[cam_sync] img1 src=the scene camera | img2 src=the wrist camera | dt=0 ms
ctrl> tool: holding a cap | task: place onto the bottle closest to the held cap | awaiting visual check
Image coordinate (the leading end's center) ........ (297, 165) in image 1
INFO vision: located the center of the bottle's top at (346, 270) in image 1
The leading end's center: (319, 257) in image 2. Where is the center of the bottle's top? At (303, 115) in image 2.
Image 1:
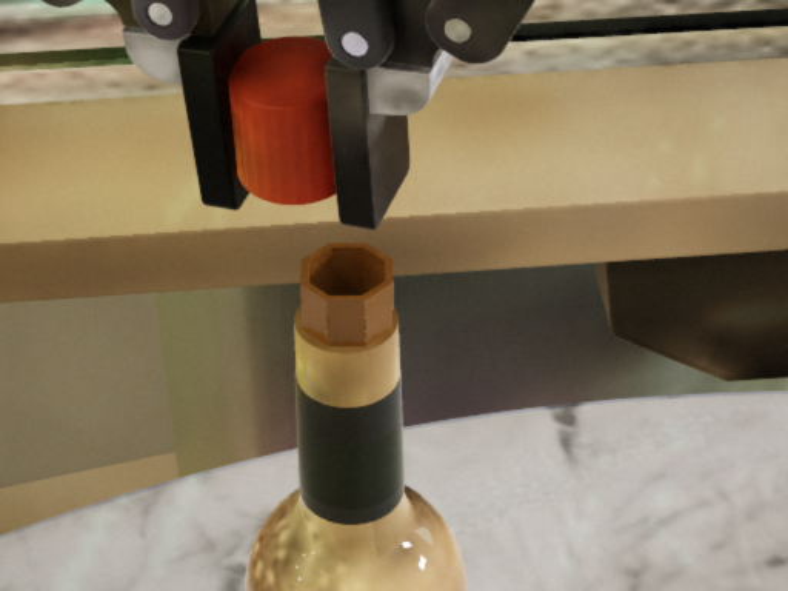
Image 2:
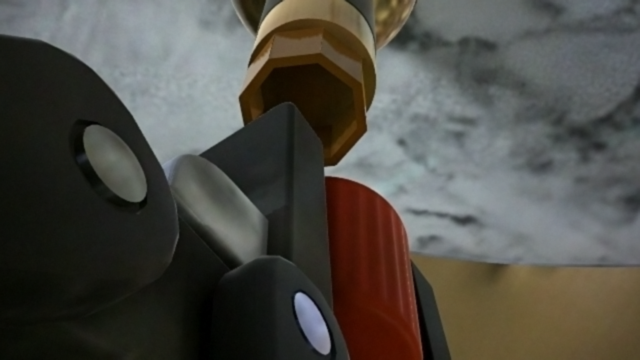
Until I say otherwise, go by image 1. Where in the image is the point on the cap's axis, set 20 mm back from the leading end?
(287, 80)

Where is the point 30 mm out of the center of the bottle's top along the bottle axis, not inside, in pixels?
(341, 142)

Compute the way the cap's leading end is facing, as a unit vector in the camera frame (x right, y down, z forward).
[0.06, 0.73, 0.69]

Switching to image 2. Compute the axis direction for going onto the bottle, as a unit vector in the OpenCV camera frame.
[0.03, -0.49, 0.87]

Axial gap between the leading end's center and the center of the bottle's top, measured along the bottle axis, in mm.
20.1 mm

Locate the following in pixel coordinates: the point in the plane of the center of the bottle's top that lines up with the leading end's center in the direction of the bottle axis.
(323, 180)

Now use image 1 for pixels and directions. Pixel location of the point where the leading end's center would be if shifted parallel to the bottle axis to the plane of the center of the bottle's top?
(301, 249)

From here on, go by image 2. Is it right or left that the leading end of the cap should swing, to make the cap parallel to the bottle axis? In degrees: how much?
Right, 4 degrees

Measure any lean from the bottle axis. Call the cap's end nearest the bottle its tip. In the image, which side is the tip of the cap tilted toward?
Left

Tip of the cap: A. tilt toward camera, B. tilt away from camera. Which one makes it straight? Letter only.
A

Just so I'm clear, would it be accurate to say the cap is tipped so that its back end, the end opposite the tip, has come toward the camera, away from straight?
Yes

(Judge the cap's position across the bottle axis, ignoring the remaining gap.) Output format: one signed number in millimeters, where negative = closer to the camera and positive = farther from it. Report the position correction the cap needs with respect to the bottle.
-10.3

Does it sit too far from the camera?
Yes.

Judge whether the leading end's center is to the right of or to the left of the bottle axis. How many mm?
Right, 3.8 mm

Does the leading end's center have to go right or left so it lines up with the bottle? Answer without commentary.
Left

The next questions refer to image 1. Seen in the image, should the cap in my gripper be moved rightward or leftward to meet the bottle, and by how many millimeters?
Rightward, 8.4 mm

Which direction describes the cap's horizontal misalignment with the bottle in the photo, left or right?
Left
